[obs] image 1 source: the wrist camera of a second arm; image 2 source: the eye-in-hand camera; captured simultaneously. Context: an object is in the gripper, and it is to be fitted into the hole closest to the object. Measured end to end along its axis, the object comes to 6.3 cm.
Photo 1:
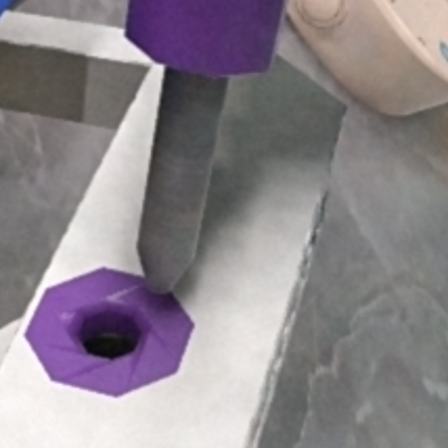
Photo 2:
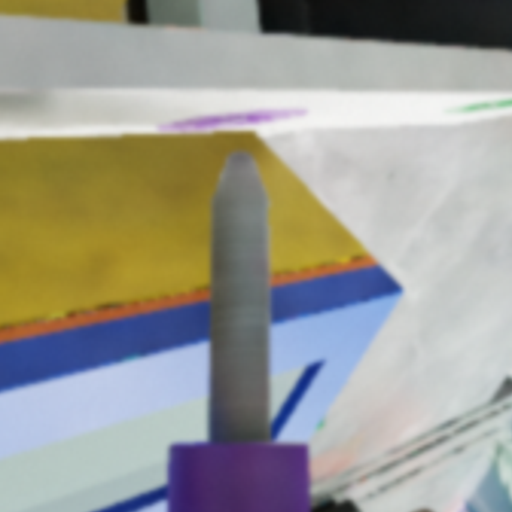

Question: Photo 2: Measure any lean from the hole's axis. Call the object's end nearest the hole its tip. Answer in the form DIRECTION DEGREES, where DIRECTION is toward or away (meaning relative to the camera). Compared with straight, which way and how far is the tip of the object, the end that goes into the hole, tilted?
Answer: away 11

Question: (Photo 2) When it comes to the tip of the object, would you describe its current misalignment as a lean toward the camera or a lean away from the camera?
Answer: Away

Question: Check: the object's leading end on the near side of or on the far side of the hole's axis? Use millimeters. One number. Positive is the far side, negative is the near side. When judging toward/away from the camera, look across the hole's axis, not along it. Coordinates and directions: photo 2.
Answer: -5.6

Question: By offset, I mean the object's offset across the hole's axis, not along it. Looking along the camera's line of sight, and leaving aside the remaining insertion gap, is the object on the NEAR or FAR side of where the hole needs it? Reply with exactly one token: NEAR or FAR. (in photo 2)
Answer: NEAR

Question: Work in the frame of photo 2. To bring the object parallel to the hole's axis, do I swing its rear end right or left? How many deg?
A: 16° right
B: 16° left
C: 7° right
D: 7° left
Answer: C

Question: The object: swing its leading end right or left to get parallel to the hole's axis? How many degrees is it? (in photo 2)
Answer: left, 7°
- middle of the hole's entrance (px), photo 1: (109, 329)
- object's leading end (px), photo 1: (158, 288)
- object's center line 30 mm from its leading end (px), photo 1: (204, 27)
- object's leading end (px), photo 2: (240, 153)
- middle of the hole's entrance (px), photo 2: (233, 120)
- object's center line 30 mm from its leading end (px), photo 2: (239, 463)
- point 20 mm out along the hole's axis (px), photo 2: (254, 304)
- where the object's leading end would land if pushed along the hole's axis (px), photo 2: (236, 115)
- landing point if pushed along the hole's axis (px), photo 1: (157, 313)

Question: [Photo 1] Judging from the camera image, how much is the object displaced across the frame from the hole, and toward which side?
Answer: 5.1 mm toward the right
